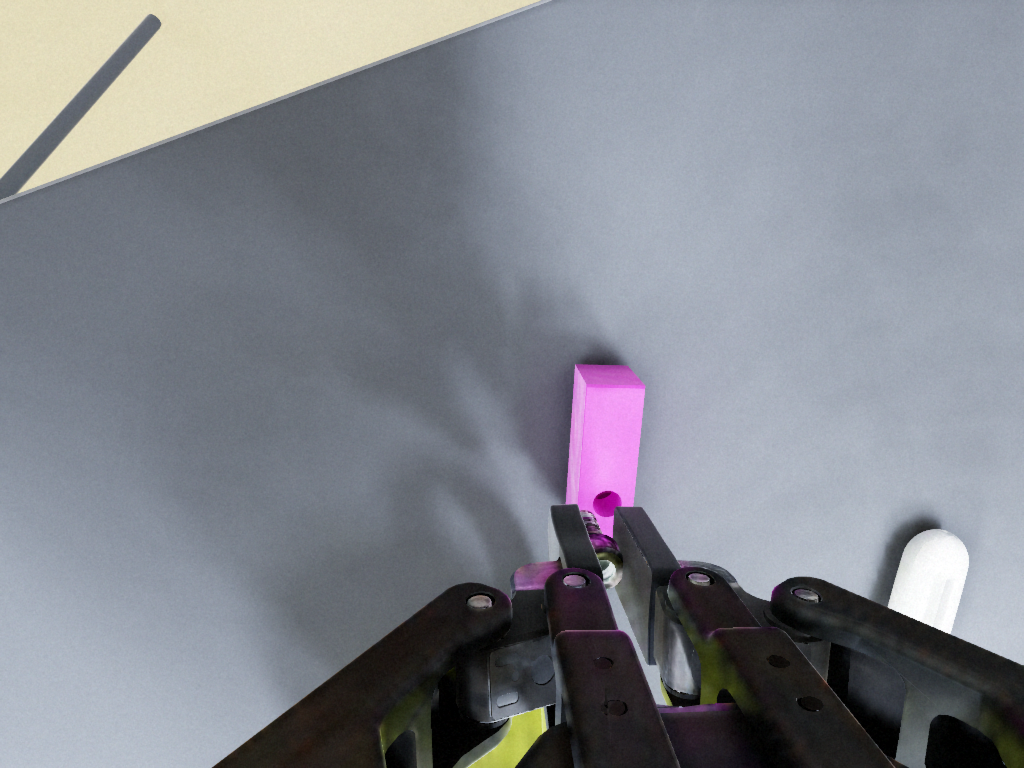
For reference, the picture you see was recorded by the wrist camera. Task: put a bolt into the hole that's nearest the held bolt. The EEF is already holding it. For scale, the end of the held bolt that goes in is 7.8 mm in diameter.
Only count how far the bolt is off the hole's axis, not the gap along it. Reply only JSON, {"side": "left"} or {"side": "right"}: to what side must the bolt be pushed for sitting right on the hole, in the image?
{"side": "right"}
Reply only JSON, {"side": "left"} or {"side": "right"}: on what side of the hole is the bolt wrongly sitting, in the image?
{"side": "left"}
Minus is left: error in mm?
-8.5 mm
